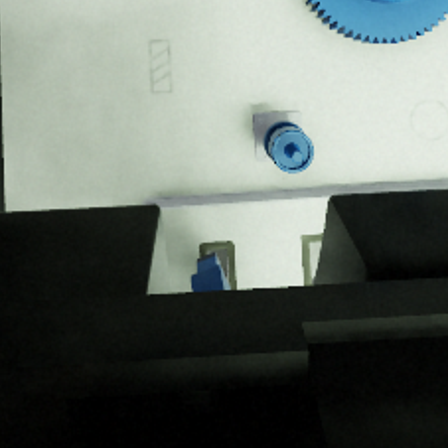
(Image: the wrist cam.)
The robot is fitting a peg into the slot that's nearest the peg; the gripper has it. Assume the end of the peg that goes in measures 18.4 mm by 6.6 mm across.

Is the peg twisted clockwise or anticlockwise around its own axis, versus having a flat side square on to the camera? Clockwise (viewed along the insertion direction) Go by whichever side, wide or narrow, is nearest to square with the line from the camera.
Anticlockwise
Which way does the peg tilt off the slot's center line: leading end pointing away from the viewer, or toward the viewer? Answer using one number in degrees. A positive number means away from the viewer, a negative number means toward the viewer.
-8
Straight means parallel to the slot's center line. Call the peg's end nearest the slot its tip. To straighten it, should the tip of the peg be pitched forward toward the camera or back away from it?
The tip should be pitched back away from the camera.
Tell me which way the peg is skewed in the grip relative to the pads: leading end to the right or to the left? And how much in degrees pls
Can't tell exactly from this view: somewhere between 23° left and 12° right. I'd look again from closer, or from another side.
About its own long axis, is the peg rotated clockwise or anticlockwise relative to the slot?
Anticlockwise
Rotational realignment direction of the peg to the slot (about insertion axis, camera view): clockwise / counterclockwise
clockwise
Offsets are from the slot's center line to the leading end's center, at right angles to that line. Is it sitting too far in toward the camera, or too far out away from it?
Too far in toward the camera
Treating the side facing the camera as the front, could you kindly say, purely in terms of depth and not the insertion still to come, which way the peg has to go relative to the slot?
Toward the back
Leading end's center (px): [216, 280]
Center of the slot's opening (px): [218, 278]
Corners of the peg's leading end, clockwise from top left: [196, 259], [215, 251], [236, 301], [217, 309]
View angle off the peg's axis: 34°
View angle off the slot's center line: 25°
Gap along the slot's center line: 11.8 mm
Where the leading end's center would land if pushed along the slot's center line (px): [214, 264]
